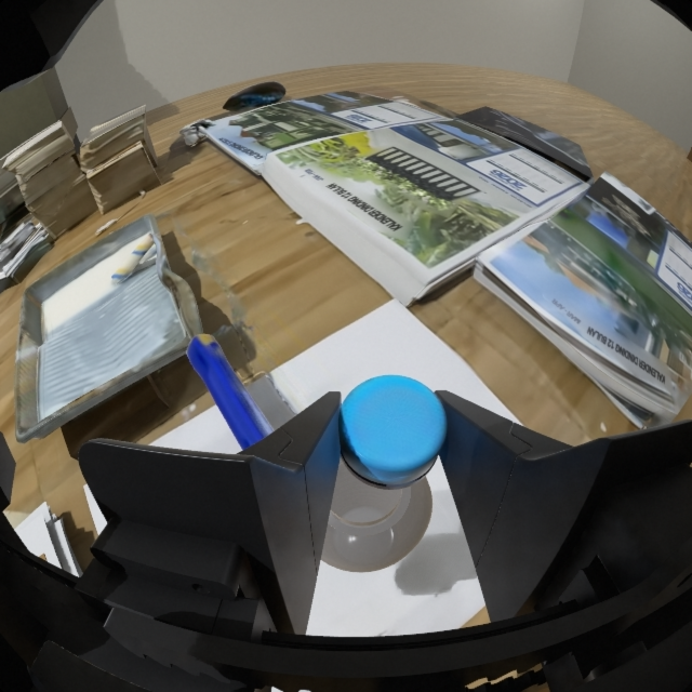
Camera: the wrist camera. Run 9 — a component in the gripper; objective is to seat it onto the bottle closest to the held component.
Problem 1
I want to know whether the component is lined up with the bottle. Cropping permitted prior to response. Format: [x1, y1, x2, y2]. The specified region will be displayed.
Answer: [250, 340, 500, 590]
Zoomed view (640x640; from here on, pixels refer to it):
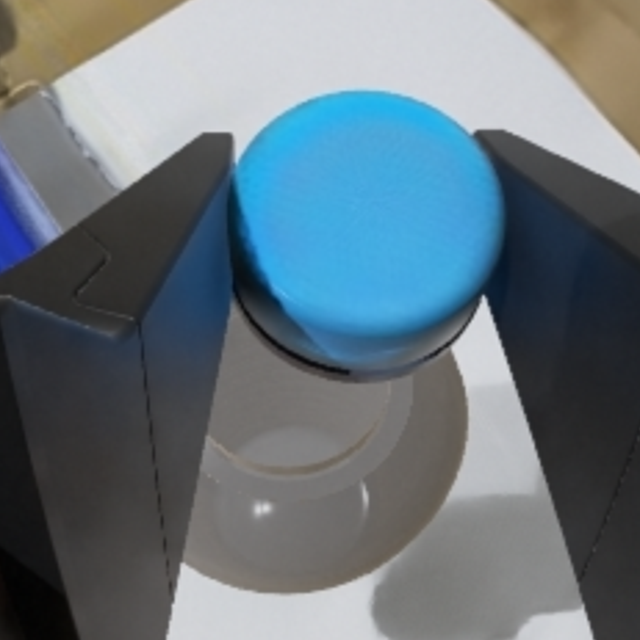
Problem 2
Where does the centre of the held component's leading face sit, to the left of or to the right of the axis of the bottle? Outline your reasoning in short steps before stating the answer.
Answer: Leading end at (356, 261), bottle at (287, 365)
Gap along the axis ≈ 4.7 mm
Pushed straight on, it lands at (352, 272)
Its miss has a component of 67.9 px right
Scale that way ≈ 7.96 px/mm
Offset = 67.9 / 7.96 = 8.5 mm
Answer: right
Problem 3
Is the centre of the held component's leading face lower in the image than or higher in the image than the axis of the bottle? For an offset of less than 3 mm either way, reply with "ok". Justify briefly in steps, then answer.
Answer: Leading end at (356, 261), bottle at (287, 365)
Gap along the axis ≈ 4.7 mm
Pushed straight on, it lands at (352, 272)
Its miss has a component of 91.4 px toward the top of the picture
Scale that way ≈ 7.57 px/mm
Offset = 91.4 / 7.57 = 12.1 mm
Answer: higher
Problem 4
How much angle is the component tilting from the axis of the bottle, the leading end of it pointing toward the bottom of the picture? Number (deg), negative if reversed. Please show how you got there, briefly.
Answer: Leading end at (356, 261)
10 mm back along its center line: (365, 225)
If it were straight, that would be at (365, 235)
The difference has a component of 10.0 px toward the top of the picture
At about 8.23 px/mm, that's 10.0 / 8.23 = 1.2 mm
Its rear end leans asin(1.2 / 10) = 7° that way, so its leading end points toward the bottom of the picture
Answer: 7
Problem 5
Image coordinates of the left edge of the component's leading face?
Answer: (225, 262)
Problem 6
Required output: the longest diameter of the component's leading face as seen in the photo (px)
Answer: 257 px
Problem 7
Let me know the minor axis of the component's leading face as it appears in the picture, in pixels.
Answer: 228 px
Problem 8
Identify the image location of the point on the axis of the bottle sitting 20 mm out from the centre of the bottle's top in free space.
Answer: (293, 329)
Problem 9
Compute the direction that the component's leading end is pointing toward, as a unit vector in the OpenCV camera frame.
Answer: [0.00, 0.66, 0.75]
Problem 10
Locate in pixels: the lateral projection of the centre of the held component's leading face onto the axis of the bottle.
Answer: (288, 358)
